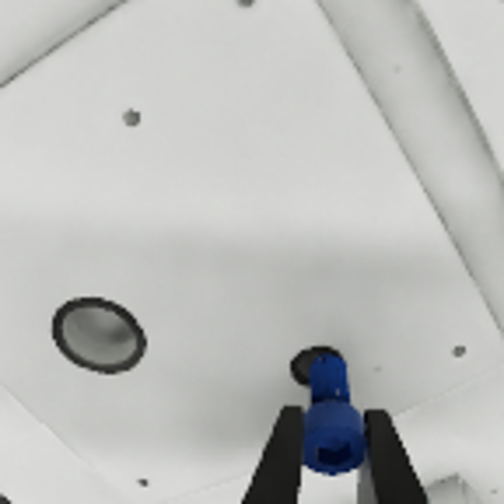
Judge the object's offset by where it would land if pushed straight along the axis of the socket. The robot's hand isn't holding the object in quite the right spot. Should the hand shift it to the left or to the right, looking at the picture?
It should shift it to the left.

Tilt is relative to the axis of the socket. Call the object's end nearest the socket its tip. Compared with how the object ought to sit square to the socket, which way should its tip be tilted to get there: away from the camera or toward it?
Toward it
